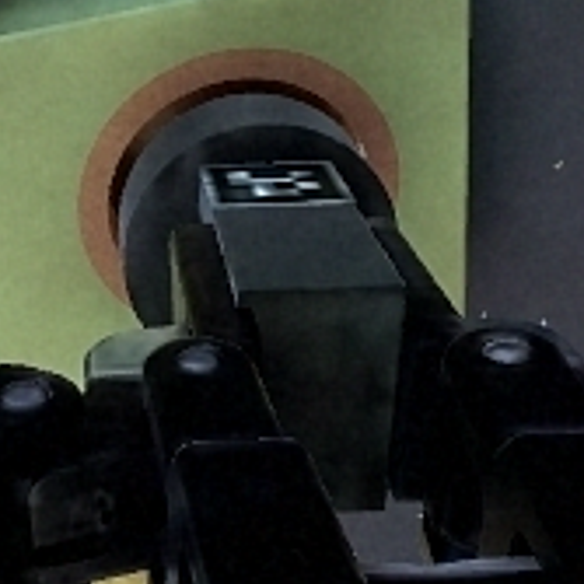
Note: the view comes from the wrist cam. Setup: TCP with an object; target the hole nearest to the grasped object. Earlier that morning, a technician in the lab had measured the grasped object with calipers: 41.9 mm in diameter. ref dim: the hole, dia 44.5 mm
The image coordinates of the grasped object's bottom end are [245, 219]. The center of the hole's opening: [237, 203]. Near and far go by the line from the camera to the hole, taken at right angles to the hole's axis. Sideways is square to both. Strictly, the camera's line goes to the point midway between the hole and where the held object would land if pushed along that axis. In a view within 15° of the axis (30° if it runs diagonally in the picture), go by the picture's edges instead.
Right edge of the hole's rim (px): [366, 158]
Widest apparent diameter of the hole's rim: 266 px
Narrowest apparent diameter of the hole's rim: 228 px
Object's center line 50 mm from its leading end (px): [293, 345]
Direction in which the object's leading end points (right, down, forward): [0.03, -0.46, 0.89]
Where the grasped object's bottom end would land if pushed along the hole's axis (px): [239, 201]
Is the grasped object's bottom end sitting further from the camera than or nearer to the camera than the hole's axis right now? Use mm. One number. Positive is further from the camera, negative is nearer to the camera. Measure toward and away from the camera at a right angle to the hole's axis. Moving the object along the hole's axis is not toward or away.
0
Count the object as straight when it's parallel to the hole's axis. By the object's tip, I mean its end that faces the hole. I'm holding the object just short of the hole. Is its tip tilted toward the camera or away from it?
Away from the camera.
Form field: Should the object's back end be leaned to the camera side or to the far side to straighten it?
The back end should be leaned 10° to the far side.
